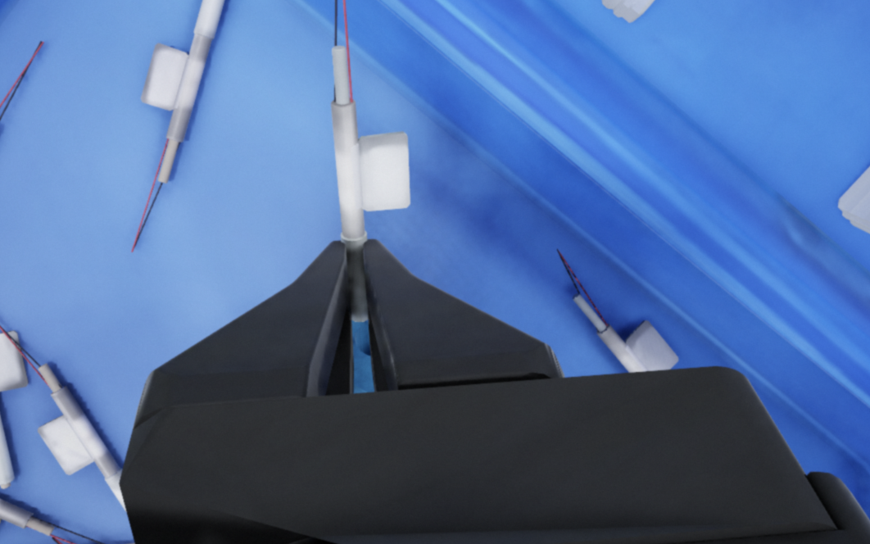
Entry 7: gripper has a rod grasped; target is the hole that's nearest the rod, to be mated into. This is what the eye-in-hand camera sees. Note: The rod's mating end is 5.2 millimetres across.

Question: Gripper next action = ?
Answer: Swing the rod's rear end 12.8 degrees toward the camera, pivoting on its leading end. Shift the rod 4 mm right and 3 mm away from the camera. Then guide it straight in.

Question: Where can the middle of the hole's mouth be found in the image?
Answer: (379, 337)

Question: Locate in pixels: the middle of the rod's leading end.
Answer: (360, 315)

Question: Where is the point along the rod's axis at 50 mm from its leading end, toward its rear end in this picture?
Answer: (343, 90)

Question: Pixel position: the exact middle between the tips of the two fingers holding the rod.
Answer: (356, 265)

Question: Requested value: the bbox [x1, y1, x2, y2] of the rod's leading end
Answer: [347, 308, 372, 322]

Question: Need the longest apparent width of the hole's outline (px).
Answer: 49 px

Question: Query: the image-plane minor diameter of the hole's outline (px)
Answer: 38 px

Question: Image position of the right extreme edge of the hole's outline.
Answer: (404, 335)

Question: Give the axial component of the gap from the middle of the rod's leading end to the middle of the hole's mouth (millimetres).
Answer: 12 mm

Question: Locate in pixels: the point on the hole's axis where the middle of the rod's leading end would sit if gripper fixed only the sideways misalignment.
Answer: (377, 302)

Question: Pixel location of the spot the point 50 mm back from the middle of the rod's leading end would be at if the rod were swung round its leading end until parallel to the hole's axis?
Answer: (345, 121)

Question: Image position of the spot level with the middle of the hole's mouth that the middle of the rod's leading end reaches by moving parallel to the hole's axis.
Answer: (362, 350)

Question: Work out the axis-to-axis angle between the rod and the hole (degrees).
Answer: 12.8 degrees
